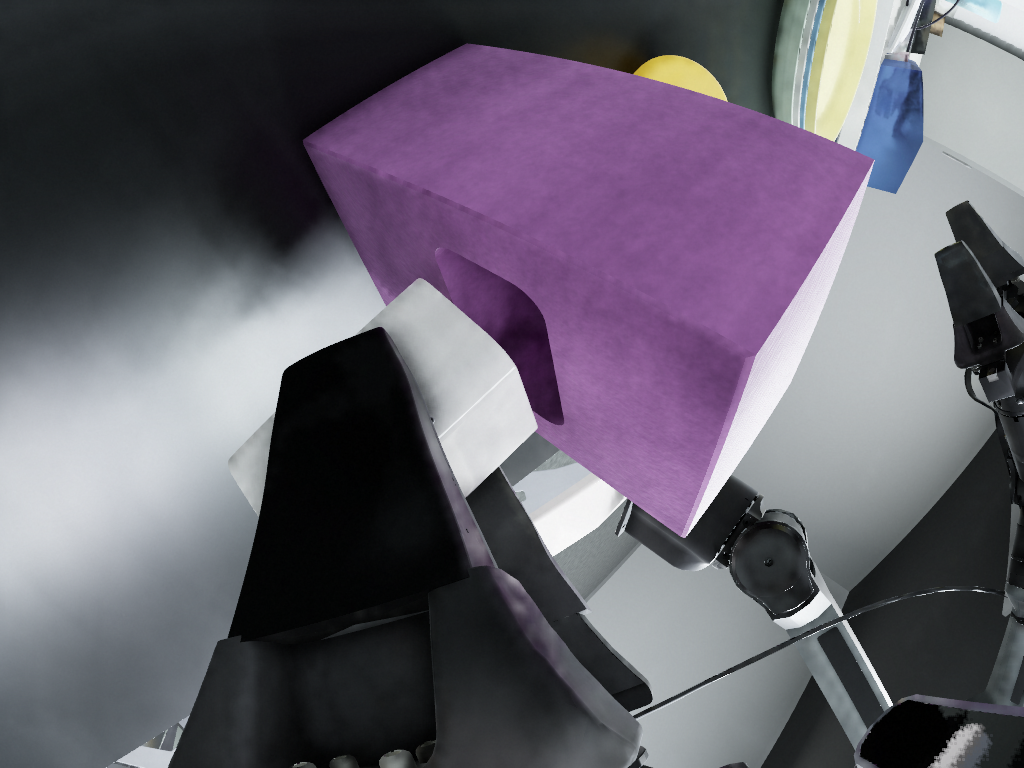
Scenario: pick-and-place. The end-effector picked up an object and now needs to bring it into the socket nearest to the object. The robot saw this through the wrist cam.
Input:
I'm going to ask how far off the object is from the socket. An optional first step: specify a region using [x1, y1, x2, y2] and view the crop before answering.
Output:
[350, 150, 710, 510]
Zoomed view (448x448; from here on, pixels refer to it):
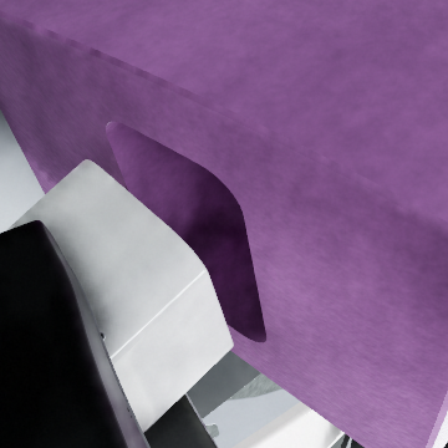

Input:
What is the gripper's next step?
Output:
Tilt the object's tail end 8.6 degrees toward the camera, pivoting on its leading end. Roll it 9.4 degrees counterclockwise, as seen from its tail end. Shift the object 1 mm down in the image and 1 mm toward the camera. Then push it straight in.

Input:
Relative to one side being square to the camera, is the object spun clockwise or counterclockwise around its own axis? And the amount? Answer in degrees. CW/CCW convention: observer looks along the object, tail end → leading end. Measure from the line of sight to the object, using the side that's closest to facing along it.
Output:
25.0 degrees counterclockwise
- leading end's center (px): [167, 261]
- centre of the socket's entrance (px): [191, 242]
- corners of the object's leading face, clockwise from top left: [76, 144], [204, 256], [237, 352], [144, 265]
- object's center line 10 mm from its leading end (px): [124, 302]
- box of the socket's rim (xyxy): [108, 122, 266, 342]
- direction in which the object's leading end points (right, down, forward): [0.71, -0.69, 0.16]
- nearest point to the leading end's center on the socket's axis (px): [170, 263]
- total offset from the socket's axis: 1 mm
